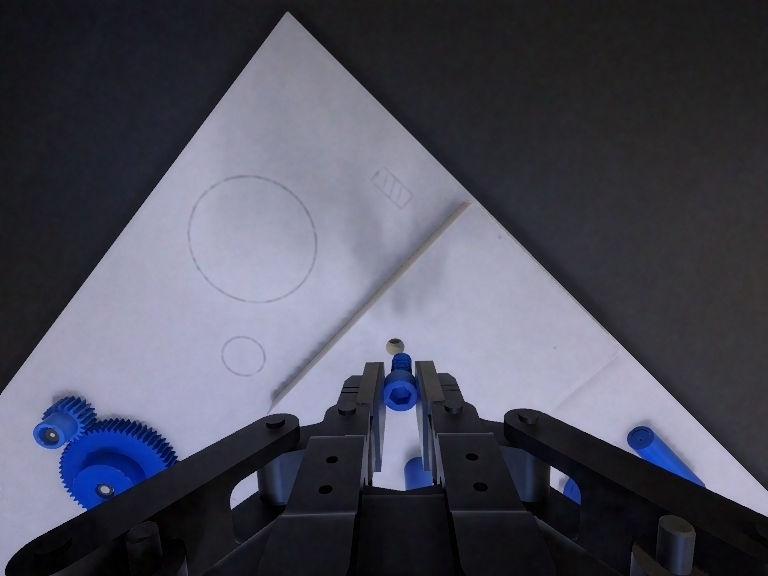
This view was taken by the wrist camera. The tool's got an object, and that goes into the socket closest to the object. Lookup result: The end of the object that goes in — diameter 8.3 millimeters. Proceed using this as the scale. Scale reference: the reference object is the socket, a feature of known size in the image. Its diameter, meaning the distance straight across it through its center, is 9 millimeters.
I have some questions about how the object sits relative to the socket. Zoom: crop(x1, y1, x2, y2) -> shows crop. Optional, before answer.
crop(310, 290, 430, 410)
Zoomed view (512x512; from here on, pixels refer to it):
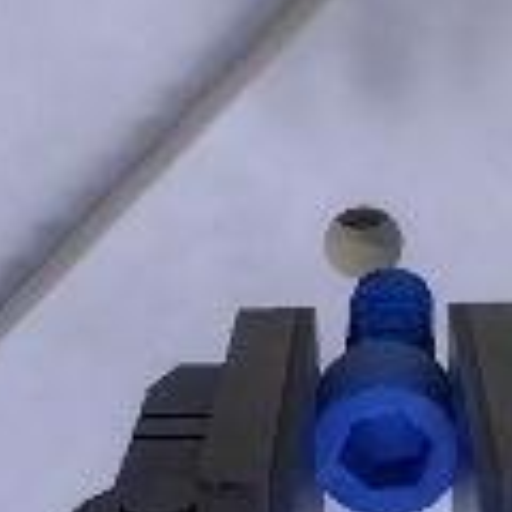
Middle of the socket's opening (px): [363, 243]
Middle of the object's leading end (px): [391, 303]
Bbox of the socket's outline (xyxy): [324, 207, 402, 279]
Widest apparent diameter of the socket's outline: 78 px
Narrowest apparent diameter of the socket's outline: 72 px
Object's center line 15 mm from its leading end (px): [387, 376]
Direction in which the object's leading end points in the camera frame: [0.07, -0.28, 0.96]
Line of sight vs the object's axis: 26 degrees
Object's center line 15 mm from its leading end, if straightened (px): [398, 377]
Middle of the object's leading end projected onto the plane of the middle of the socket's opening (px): [382, 194]

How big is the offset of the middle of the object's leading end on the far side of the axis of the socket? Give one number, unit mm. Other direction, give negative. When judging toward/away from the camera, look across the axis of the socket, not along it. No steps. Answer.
-6

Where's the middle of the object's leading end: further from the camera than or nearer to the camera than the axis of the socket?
Nearer

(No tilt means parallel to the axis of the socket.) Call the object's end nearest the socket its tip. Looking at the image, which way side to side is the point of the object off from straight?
Right
